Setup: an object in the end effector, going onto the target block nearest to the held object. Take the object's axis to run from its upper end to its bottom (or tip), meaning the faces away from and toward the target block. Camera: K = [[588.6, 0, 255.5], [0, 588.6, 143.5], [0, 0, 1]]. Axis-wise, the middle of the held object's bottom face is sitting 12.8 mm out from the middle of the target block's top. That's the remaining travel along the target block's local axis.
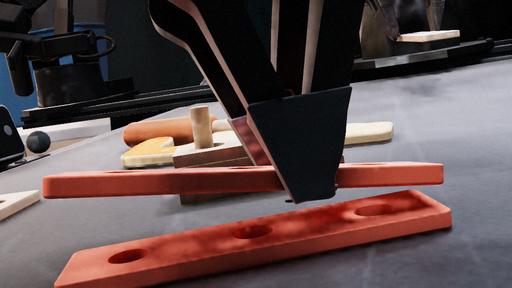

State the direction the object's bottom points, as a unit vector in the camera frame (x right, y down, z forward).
[0.03, 1.00, 0.00]
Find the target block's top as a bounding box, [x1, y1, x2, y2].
[51, 187, 455, 287]
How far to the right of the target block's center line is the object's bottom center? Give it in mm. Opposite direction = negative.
0.4
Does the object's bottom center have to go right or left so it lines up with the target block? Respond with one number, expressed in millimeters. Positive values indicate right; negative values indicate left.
-0.4
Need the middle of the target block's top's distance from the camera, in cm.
17.4 cm
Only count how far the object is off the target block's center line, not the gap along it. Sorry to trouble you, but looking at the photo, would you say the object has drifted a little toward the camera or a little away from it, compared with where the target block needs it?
away
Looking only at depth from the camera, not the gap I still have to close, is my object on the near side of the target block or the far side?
It's on the far side.
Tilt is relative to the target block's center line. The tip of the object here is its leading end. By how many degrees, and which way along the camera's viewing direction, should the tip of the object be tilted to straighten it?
8° away from the camera
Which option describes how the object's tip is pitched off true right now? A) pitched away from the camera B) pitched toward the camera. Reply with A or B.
B
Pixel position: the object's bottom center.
[247, 188]
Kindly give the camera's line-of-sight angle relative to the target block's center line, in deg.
73
